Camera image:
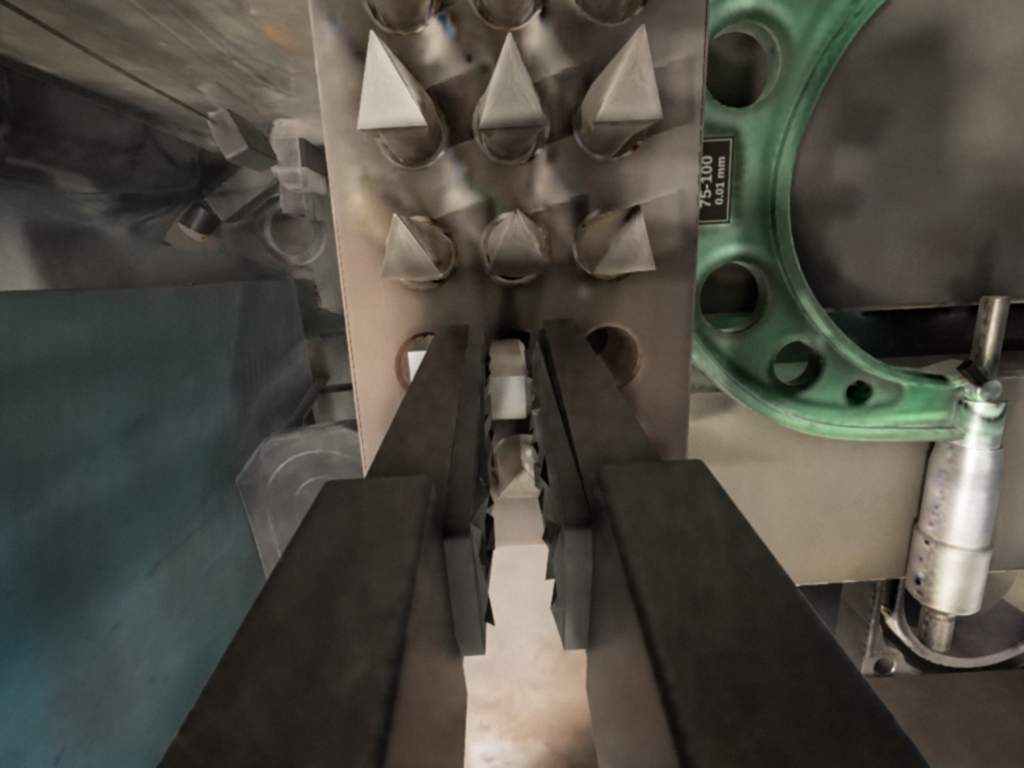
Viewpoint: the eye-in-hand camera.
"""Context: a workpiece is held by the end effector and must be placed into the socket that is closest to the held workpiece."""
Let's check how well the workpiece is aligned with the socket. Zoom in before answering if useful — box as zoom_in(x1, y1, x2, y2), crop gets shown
zoom_in(440, 280, 590, 430)
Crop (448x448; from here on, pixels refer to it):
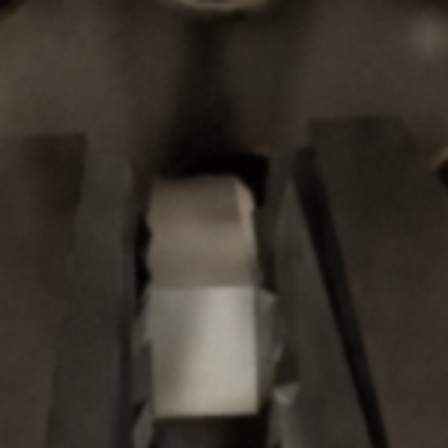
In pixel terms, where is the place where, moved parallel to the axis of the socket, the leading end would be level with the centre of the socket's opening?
[203, 221]
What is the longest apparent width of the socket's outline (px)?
190 px
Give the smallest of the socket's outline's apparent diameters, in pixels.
183 px
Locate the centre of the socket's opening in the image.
[236, 246]
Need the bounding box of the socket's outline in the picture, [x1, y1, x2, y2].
[143, 152, 329, 337]
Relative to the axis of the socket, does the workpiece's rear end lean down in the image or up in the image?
Down
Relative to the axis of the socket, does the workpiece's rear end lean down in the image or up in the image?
Down
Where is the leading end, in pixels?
[203, 222]
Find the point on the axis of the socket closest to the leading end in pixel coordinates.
[236, 247]
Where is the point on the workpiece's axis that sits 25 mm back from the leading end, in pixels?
[209, 341]
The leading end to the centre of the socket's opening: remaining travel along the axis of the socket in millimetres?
Hard to tell from nearly end-on: probably 0 to 9 mm. A look from the side would settle it.
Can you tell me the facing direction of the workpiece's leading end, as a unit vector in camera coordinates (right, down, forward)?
[-0.02, -0.28, 0.96]
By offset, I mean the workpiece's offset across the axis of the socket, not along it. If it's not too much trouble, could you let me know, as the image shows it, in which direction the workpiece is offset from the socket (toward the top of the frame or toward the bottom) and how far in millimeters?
Toward the top of the frame, 1.6 mm
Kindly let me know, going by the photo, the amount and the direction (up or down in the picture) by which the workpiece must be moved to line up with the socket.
Down, 1.6 mm
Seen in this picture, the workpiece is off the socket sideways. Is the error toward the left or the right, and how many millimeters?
Toward the left, 2.1 mm
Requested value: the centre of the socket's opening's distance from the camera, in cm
9.1 cm
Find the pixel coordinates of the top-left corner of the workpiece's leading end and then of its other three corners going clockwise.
[153, 177], [249, 173], [252, 266], [157, 270]
